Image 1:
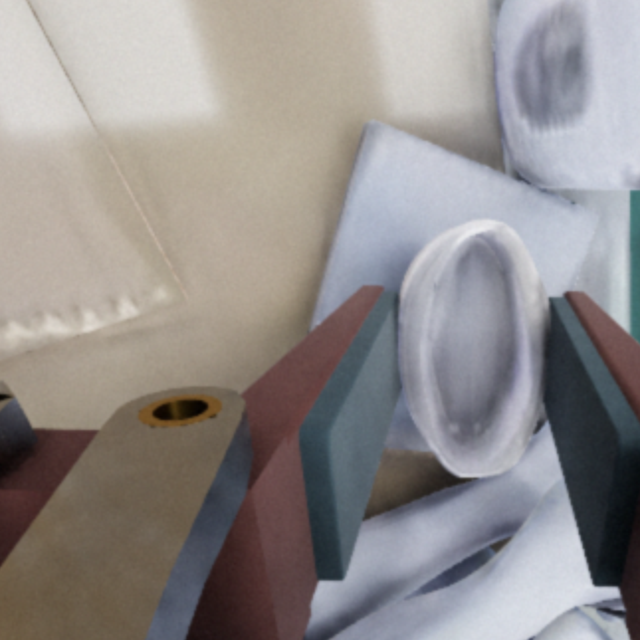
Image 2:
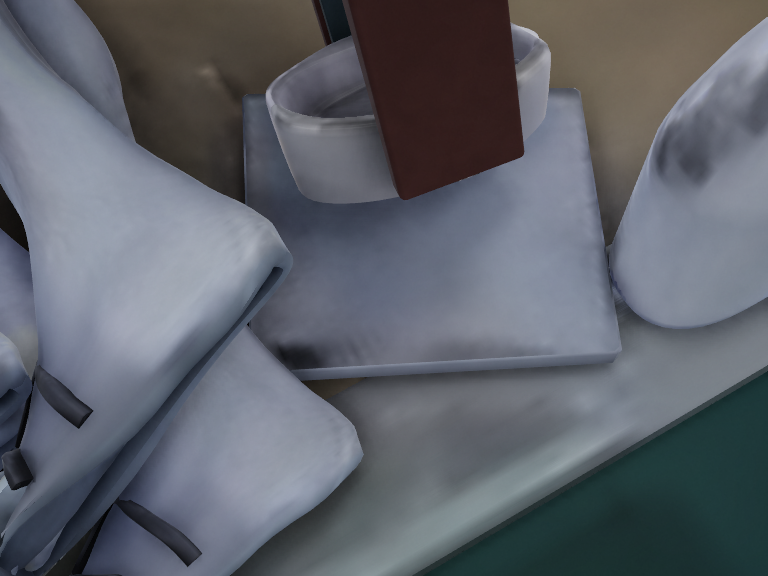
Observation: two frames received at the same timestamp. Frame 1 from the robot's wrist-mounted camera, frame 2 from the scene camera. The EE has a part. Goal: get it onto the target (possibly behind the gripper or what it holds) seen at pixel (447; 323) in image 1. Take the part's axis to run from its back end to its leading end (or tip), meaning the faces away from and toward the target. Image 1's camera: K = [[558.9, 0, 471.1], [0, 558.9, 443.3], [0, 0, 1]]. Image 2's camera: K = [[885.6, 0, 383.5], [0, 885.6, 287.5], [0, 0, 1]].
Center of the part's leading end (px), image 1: (463, 339)
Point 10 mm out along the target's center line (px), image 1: (462, 333)
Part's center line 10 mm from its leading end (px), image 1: (472, 352)
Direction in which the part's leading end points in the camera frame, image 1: [-0.18, -0.43, 0.88]
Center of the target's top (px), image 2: (417, 213)
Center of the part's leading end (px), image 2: (416, 134)
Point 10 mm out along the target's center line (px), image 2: (416, 186)
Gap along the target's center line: 2.09 cm
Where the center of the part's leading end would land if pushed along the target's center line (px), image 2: (417, 195)
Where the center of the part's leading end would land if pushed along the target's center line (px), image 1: (432, 318)

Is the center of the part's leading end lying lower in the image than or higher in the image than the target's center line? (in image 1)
Higher

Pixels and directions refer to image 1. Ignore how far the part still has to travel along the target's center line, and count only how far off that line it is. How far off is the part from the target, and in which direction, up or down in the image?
1.6 mm up

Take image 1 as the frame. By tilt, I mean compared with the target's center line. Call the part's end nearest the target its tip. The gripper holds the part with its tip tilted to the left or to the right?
The tip is tilted to the right.

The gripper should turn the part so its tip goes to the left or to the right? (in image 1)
So the tip goes to the left.
